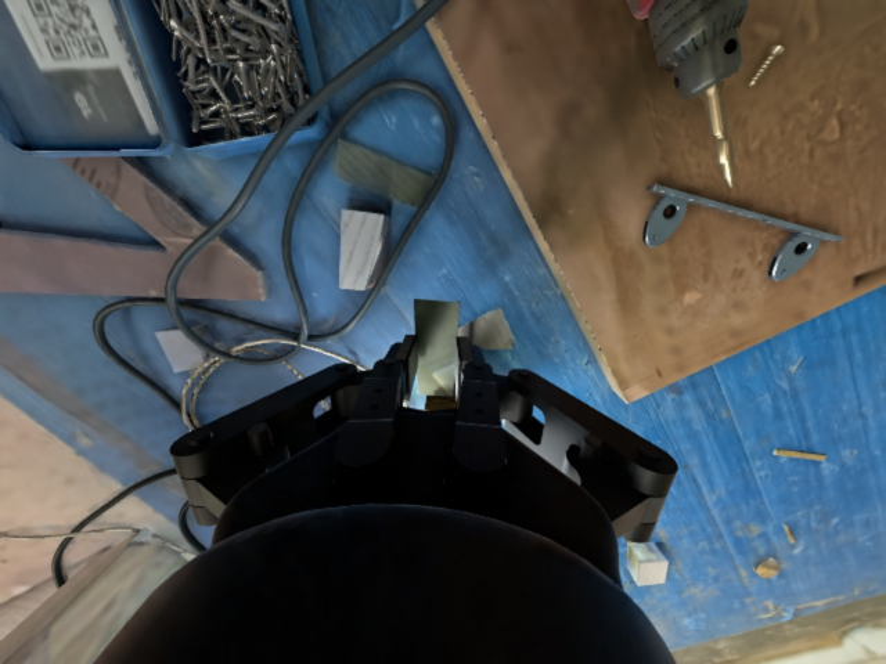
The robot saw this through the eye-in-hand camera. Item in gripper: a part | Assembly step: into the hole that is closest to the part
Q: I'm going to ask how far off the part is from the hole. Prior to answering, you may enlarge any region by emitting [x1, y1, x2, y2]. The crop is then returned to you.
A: [340, 250, 500, 410]
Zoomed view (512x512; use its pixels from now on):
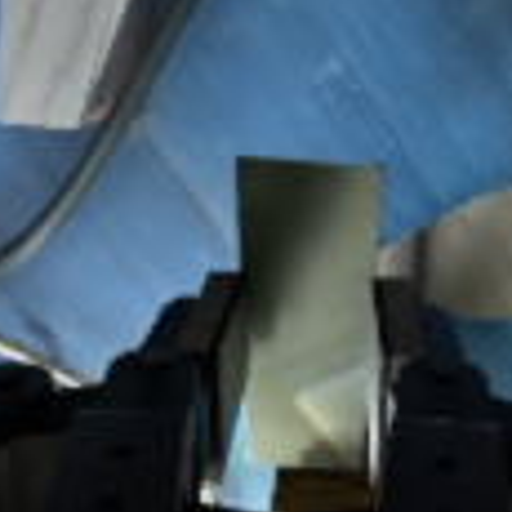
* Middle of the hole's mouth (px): [358, 485]
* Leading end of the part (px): [304, 467]
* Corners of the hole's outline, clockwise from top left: [297, 480], [420, 485], [420, 490], [296, 485]
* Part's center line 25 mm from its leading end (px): [306, 373]
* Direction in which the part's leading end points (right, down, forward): [-0.03, 0.85, 0.52]
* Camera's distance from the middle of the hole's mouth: 18.7 cm
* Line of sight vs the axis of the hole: 56 degrees
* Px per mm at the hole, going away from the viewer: 2.8
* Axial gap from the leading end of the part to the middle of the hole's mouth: 2.3 mm
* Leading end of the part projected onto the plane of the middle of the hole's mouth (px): [304, 477]
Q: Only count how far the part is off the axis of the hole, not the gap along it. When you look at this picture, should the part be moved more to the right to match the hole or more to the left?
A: right
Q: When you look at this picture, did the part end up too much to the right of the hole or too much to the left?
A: left
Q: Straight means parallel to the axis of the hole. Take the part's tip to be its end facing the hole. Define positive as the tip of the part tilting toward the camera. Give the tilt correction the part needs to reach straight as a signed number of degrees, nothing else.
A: 12
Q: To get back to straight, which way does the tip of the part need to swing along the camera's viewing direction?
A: Toward the camera
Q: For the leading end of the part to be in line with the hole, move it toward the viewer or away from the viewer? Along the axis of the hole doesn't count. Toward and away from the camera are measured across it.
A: Toward
